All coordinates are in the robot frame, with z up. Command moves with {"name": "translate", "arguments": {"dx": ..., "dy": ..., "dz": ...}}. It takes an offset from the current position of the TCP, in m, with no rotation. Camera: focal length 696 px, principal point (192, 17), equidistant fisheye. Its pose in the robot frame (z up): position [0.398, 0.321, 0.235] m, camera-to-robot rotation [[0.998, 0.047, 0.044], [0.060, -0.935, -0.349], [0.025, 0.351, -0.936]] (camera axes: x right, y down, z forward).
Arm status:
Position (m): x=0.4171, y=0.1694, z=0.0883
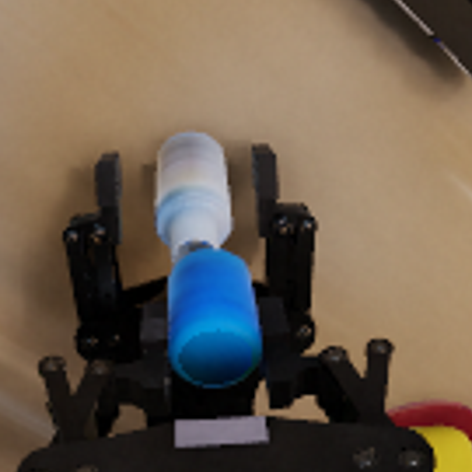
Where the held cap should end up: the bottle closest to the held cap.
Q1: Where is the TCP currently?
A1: x=0.4171, y=0.1694, z=0.0883
